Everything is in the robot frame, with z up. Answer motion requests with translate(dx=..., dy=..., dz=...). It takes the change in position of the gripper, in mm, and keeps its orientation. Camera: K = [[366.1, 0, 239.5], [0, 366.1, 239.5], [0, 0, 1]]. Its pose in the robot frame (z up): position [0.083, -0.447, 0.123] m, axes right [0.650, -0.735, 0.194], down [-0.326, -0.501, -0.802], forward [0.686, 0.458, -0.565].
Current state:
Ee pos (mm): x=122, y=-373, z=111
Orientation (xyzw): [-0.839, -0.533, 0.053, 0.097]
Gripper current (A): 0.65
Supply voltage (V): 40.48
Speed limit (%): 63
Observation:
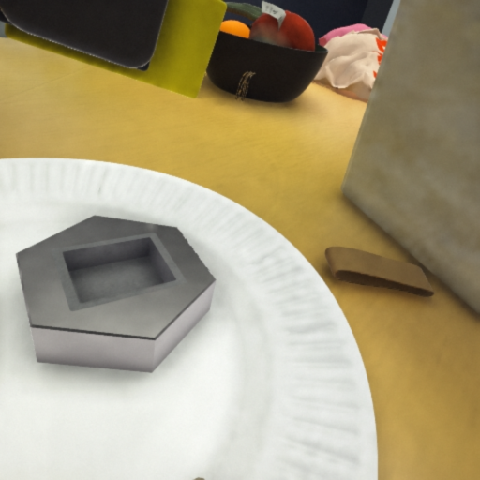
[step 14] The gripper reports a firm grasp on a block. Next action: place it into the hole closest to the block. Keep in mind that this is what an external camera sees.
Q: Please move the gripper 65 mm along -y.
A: translate(dx=0, dy=-65, dz=0)
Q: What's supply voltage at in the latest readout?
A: 40.48 V
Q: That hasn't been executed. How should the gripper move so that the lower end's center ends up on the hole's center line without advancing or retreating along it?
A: translate(dx=18, dy=21, dz=0)
